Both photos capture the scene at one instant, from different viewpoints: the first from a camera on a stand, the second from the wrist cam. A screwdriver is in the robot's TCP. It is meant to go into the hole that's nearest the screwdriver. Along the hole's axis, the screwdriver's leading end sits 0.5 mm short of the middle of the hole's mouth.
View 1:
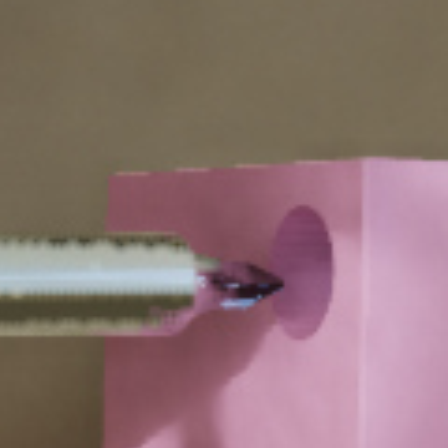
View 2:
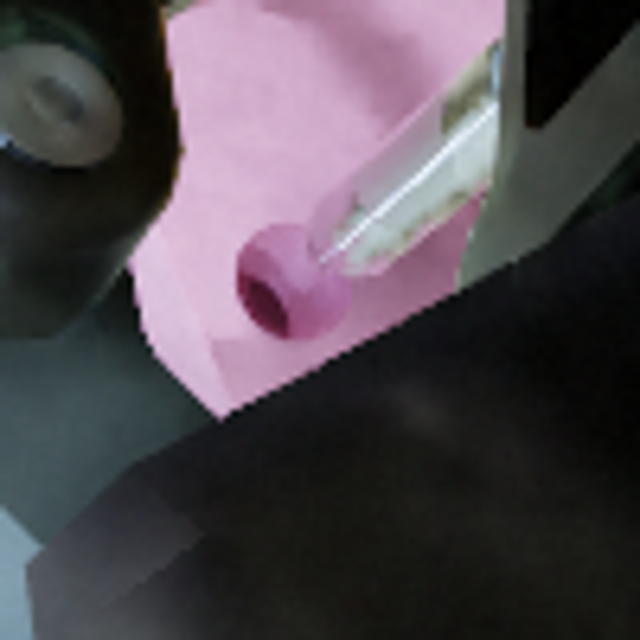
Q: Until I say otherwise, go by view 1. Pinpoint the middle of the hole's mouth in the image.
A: [301, 273]
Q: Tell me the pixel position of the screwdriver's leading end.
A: [281, 283]
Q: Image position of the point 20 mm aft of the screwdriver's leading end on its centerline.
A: [90, 283]
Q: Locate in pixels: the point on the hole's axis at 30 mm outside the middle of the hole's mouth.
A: [8, 264]
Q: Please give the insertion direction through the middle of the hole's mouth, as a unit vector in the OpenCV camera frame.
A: [0.87, 0.00, 0.50]
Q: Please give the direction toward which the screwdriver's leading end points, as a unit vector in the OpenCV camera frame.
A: [0.86, -0.03, 0.51]
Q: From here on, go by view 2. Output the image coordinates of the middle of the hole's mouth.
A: [293, 282]
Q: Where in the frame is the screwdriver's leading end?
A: [315, 263]
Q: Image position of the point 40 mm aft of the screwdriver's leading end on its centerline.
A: [460, 141]
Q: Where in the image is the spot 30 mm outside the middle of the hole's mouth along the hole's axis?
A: [402, 201]
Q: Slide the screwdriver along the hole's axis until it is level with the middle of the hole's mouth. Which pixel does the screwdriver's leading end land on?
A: [313, 265]
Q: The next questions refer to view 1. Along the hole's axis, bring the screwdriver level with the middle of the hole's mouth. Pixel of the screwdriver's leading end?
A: [286, 283]
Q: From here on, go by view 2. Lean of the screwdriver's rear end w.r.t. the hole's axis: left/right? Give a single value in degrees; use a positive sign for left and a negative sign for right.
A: 1
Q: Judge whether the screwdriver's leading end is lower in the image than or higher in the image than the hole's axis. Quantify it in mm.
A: higher, 2.2 mm
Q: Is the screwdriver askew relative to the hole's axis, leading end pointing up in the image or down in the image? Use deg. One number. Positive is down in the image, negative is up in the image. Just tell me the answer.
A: 1
